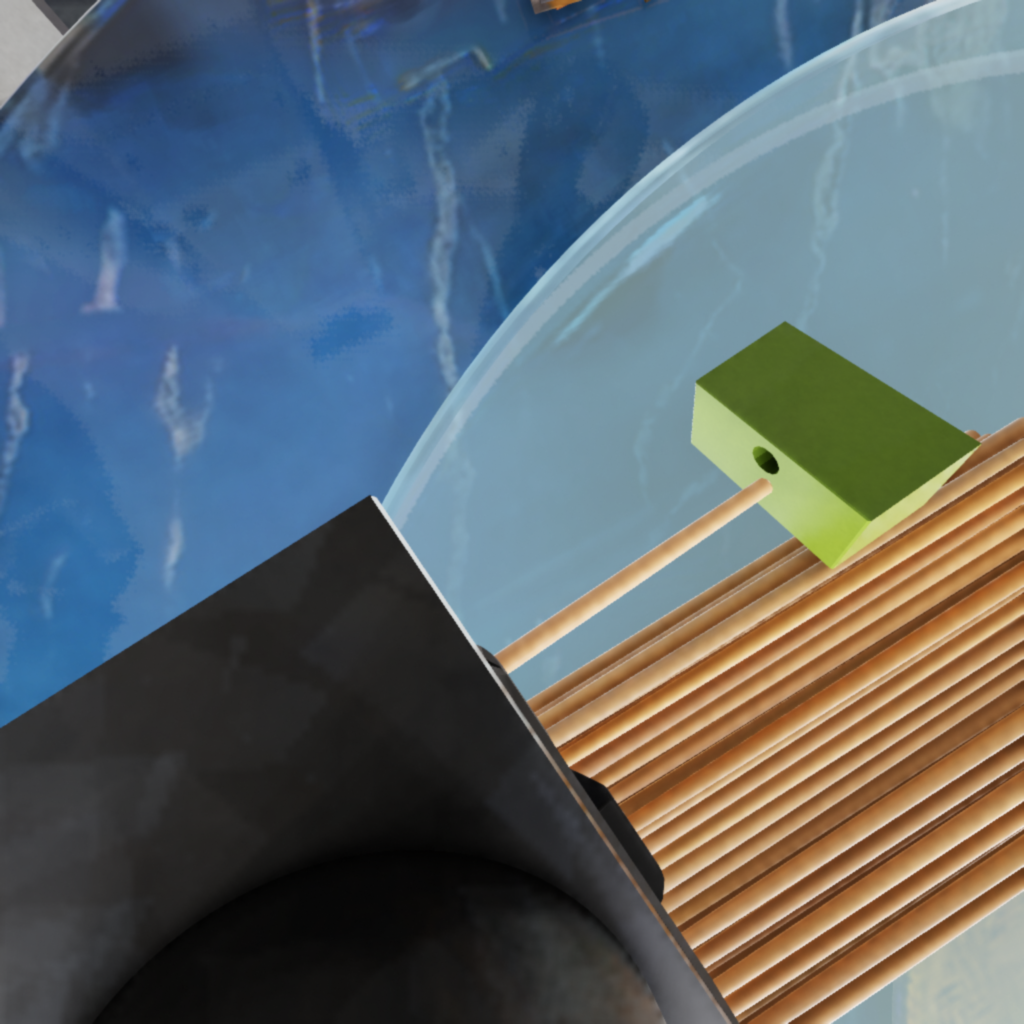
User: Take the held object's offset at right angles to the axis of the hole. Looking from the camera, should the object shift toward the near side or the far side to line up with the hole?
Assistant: Far side
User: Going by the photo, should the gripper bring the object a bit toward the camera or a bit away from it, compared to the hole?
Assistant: A bit away from the camera, 17.8 mm.
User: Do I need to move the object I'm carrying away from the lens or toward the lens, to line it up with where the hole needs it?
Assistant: I need to move it away from the lens.
